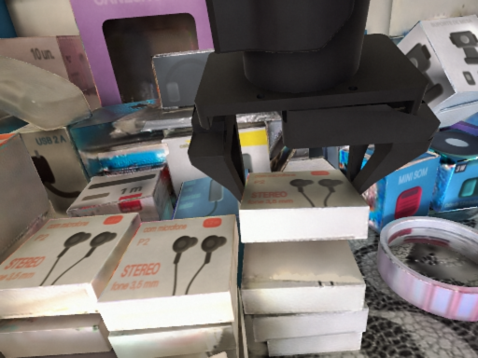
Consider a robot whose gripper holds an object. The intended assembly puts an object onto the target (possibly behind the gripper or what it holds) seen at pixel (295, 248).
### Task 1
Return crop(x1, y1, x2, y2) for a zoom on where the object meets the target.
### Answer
crop(180, 98, 440, 358)
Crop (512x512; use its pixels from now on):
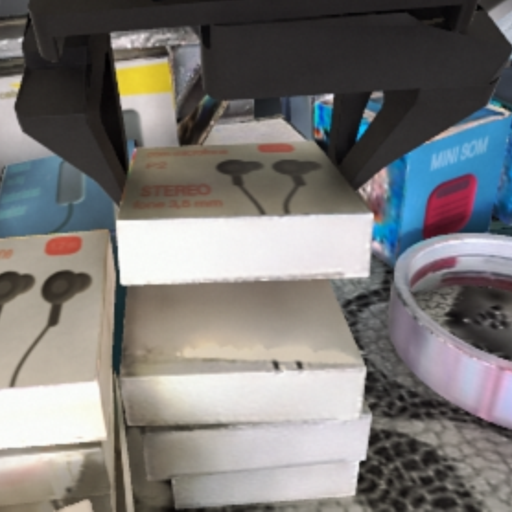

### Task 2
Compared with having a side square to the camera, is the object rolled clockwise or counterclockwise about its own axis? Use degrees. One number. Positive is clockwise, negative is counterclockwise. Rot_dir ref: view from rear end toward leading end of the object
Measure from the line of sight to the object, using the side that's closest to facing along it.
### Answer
-4.9

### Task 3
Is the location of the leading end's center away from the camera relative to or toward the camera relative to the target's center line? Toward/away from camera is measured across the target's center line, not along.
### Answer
away

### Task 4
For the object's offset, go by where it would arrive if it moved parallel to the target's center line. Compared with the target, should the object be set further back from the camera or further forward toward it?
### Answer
Further forward

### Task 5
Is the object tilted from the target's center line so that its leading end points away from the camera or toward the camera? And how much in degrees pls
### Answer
toward, 8.4°

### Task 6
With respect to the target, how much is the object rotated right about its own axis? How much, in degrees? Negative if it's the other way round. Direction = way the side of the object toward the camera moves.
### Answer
-1.1
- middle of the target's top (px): x=227, y=295
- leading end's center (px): x=231, y=231
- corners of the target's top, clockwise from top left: x=128, y=244, x=310, y=232, x=368, y=369, x=118, y=379
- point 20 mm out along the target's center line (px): x=225, y=251
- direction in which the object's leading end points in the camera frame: [0.08, 0.95, 0.31]
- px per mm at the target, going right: 2.8
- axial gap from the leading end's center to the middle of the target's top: 18 mm
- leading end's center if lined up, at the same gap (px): x=225, y=256
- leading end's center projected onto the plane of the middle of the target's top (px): x=232, y=269
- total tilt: 8.6°
